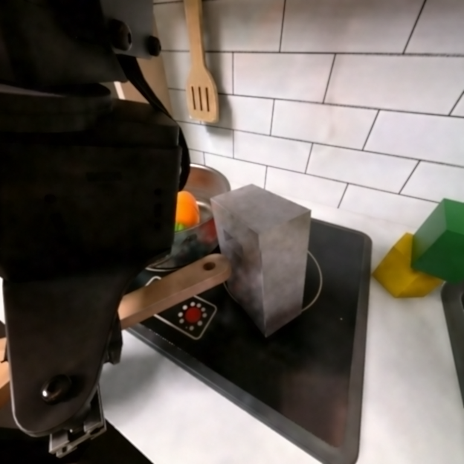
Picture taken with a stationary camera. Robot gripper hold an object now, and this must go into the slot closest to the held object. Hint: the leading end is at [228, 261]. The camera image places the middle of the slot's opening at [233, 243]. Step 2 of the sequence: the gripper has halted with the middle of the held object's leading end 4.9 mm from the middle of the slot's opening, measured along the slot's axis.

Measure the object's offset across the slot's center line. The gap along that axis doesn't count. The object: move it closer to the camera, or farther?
Closer

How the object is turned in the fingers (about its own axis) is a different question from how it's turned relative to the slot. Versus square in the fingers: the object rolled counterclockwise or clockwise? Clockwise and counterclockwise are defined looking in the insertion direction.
counterclockwise

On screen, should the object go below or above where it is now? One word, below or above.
above

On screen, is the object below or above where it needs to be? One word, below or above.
below

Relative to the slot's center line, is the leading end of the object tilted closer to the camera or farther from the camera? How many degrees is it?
1 degree farther

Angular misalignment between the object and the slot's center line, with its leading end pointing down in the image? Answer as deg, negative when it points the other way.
0

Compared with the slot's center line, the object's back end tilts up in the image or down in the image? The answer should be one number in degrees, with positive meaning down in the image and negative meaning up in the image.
0
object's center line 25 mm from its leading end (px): [191, 279]
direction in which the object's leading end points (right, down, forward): [0.86, -0.36, 0.37]
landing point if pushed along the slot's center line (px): [235, 258]
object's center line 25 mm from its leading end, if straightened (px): [191, 280]
